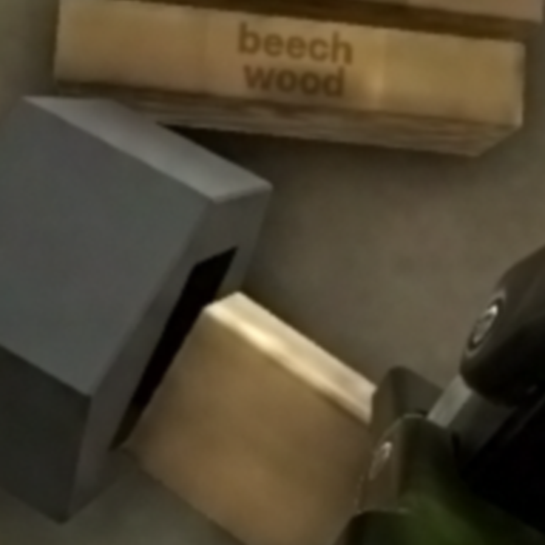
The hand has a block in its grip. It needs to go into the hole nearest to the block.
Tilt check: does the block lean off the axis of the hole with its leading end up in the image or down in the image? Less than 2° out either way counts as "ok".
Up
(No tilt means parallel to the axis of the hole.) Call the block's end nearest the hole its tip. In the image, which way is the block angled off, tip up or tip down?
Tip up
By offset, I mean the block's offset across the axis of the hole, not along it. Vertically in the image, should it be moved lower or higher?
Higher
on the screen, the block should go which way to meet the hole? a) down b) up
b
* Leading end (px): (179, 368)
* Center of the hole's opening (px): (174, 346)
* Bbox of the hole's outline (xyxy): [103, 244, 239, 457]
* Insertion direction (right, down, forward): [-0.87, -0.46, 0.18]
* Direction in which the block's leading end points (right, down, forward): [-0.83, -0.53, 0.18]
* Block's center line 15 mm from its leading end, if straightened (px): (269, 420)
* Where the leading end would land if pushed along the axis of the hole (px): (166, 361)
